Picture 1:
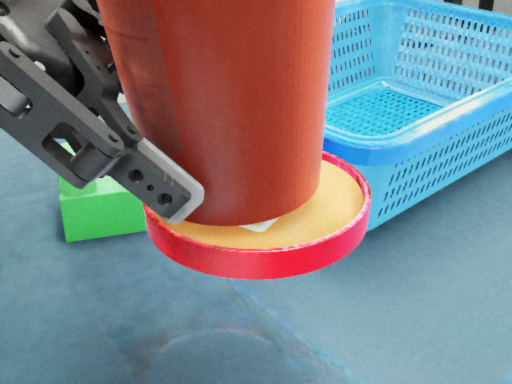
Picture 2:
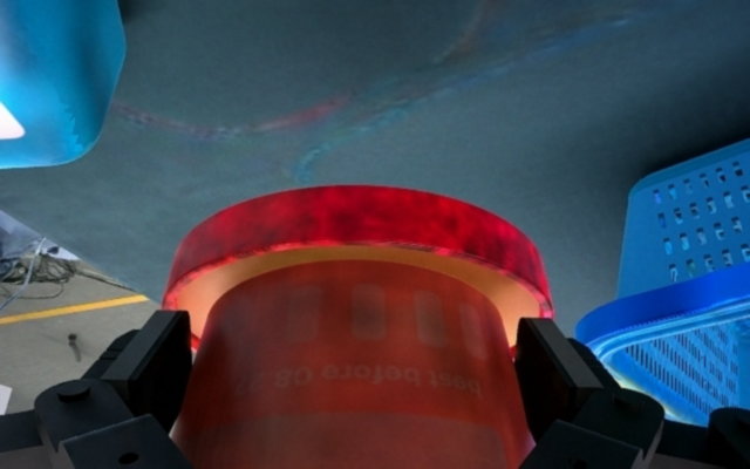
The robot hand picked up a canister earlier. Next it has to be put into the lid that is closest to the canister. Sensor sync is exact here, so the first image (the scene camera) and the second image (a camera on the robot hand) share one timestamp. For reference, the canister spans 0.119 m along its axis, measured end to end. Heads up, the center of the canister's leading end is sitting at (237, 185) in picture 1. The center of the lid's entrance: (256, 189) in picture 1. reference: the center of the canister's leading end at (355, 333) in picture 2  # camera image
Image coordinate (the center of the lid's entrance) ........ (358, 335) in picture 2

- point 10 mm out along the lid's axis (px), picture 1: (256, 171)
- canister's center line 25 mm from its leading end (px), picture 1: (232, 139)
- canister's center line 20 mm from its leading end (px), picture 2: (354, 401)
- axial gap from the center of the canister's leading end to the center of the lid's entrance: 3.2 mm
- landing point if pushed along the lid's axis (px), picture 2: (355, 322)
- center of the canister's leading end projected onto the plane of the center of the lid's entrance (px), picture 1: (237, 190)
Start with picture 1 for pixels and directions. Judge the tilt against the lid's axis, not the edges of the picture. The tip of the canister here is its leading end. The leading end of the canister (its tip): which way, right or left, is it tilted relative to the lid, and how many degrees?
Right, 3.6°
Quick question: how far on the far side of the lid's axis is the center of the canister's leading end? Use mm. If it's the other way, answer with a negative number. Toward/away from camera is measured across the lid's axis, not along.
-1.2
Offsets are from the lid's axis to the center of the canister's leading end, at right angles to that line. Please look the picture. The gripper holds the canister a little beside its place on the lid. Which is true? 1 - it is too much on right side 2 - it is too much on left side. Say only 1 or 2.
2
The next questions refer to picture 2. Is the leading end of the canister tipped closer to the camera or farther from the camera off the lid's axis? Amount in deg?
3.6° farther
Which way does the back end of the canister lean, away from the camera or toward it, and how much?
Toward the camera, 3.6 degrees.
